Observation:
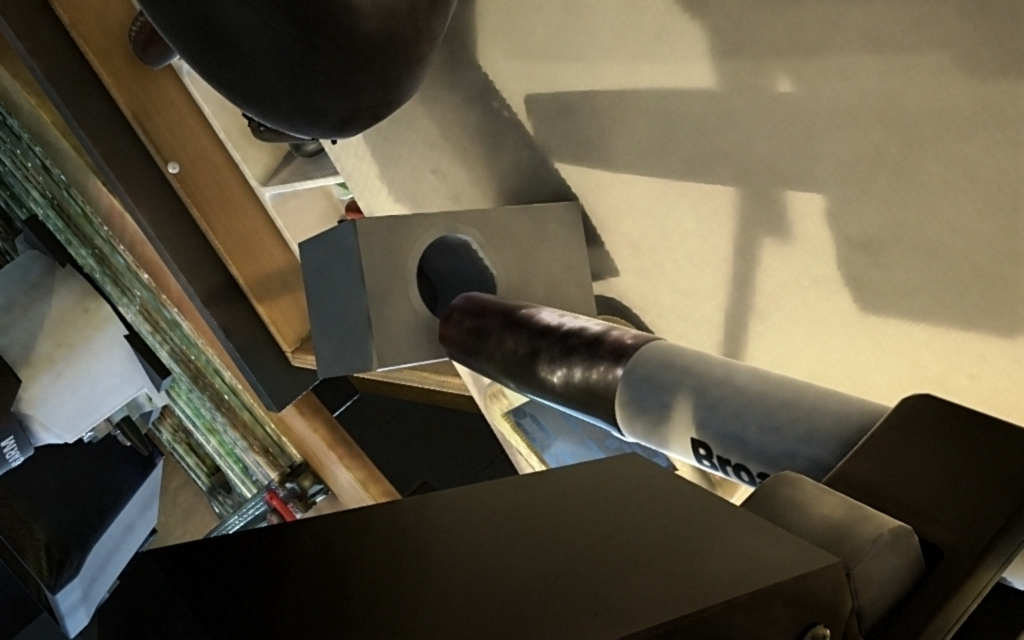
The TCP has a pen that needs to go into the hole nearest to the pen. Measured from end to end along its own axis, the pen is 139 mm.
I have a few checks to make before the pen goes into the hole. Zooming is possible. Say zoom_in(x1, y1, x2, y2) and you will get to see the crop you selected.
zoom_in(310, 130, 760, 580)
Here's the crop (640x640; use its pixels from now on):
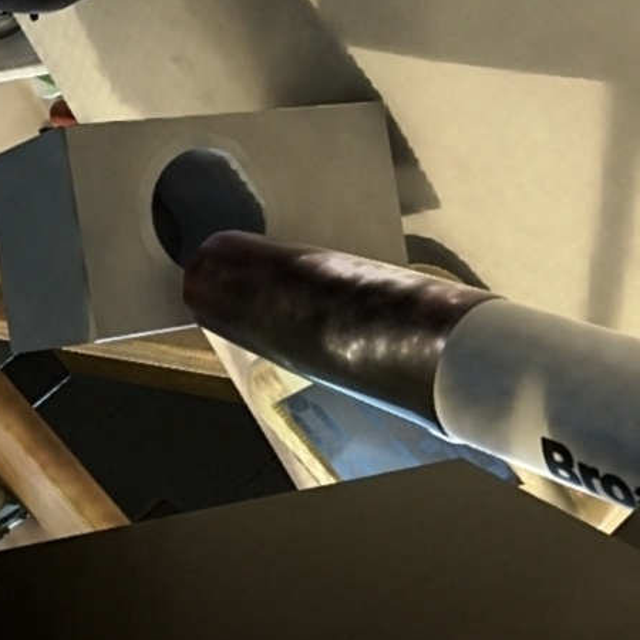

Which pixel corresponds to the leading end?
(220, 280)

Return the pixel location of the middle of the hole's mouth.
(210, 212)

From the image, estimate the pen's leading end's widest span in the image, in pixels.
104

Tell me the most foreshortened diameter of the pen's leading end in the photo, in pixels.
78

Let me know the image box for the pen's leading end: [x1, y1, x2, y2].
[179, 229, 260, 331]

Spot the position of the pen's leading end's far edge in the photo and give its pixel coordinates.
(260, 268)

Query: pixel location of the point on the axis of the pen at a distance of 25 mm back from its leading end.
(335, 319)

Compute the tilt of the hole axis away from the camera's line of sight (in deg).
29.7

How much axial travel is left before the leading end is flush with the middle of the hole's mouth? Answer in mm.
6.8 mm

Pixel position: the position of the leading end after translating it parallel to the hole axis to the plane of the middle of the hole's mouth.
(199, 284)

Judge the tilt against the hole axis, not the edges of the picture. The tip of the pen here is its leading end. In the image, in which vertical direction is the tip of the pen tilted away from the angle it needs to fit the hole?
Up

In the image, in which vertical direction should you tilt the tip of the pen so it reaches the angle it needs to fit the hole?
Down

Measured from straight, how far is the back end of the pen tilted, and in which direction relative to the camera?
6.7°, away from the camera

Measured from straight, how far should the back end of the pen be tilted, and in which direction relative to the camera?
6.7°, toward the camera

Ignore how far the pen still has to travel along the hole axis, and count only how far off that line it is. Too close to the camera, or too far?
Too close.
